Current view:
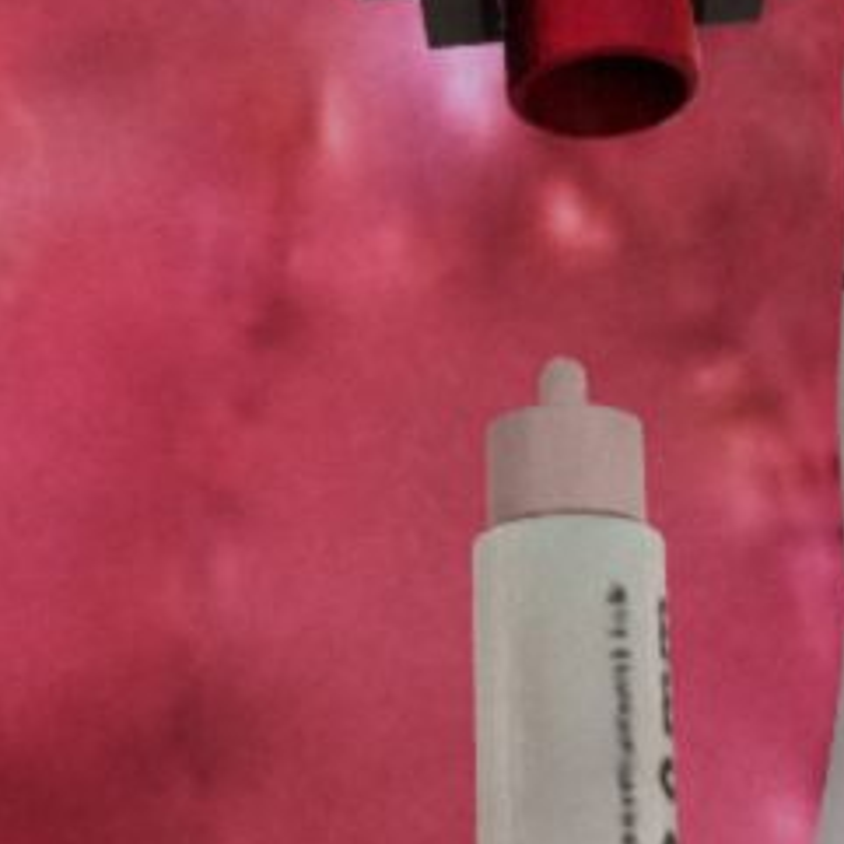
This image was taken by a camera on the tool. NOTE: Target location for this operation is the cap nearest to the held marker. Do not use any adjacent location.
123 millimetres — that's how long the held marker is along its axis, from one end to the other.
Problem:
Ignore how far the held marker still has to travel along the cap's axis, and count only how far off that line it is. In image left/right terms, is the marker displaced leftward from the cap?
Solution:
Yes
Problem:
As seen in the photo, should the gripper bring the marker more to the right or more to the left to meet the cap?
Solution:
It should bring it more to the right.
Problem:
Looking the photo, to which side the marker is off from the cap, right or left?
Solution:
Left
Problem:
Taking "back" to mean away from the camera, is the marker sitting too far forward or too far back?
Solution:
too far back
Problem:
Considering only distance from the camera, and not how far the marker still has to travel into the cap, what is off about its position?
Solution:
It is too far from the camera
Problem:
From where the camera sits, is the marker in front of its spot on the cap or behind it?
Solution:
behind
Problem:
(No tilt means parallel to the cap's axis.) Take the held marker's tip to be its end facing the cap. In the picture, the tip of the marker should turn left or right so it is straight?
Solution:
left
